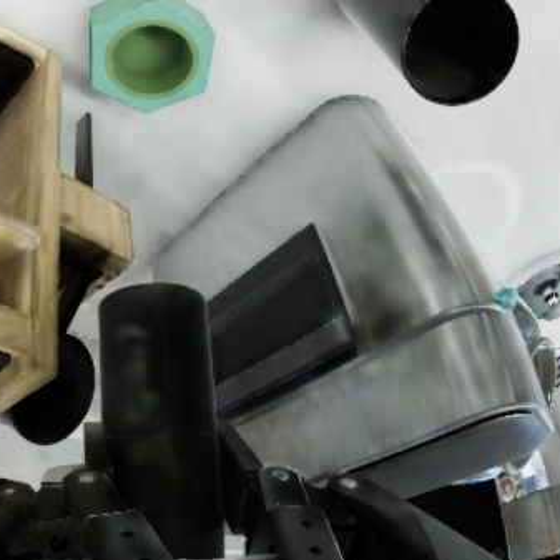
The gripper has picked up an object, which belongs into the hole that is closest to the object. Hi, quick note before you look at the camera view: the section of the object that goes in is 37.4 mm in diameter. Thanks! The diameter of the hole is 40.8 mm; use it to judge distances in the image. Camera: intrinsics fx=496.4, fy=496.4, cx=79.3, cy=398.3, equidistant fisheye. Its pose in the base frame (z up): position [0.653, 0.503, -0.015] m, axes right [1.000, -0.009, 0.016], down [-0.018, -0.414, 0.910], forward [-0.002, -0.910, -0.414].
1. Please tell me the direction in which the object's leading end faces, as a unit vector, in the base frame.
[0.00, 0.20, -0.98]
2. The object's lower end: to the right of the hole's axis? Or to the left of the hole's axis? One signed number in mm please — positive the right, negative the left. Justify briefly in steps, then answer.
Leading end at (152, 305), hole at (152, 60)
Gap along the axis ≈ 135.3 mm
Pushed straight in, it lands at (123, 98)
Its miss has a component of 35.7 px to the left
Scale that way ≈ 1.97 px/mm
Offset = 35.7 / 1.97 = 18.1 mm
So: -18.1
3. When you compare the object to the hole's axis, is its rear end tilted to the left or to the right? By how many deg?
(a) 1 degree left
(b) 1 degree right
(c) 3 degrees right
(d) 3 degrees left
d
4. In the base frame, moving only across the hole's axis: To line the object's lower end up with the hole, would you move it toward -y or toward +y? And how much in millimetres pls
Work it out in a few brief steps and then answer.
Move to the right ≈ 18.1 mm, along [0.97, 0.24, 0.00]
Move away from the viewer ≈ -20.2 mm, along [0.24, -0.97, 0.00]
y: 18.1 × 0.24 + -20.2 × -0.97 = 23.9 mm
So: 23.9 mm +y
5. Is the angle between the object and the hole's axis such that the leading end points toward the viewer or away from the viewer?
Toward
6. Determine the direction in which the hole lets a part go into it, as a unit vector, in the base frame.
[0.00, 0.00, -1.00]
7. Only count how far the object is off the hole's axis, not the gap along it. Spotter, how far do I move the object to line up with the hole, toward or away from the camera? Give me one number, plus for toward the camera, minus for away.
+20.2 mm
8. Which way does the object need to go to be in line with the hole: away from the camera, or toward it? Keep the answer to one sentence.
It needs to go toward the camera.
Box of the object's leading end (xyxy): [98, 281, 205, 325]
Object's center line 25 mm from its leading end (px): (156, 375)
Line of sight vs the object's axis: 67 degrees
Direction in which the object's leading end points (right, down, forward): [-0.02, -0.97, 0.23]
